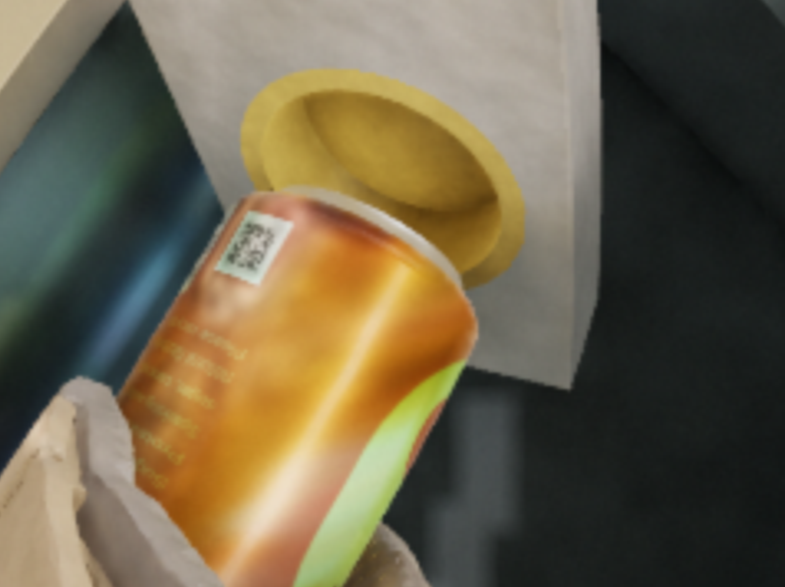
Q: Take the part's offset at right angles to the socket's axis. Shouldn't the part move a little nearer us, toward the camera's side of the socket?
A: No
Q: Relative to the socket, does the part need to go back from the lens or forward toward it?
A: Back from the lens, 7.3 mm.
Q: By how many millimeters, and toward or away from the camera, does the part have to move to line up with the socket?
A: 7.3 mm away from the camera.
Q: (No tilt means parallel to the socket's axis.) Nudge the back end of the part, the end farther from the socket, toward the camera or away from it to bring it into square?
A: Toward the camera
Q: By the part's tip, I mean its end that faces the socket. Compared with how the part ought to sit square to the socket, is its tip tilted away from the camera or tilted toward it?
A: Toward it
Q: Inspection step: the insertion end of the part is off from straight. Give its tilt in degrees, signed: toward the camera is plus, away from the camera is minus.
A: 18.2°
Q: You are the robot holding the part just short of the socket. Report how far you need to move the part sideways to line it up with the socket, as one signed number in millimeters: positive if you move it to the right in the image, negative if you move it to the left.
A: -4.4 mm
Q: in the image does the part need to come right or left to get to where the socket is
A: left
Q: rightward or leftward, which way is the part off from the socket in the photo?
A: rightward
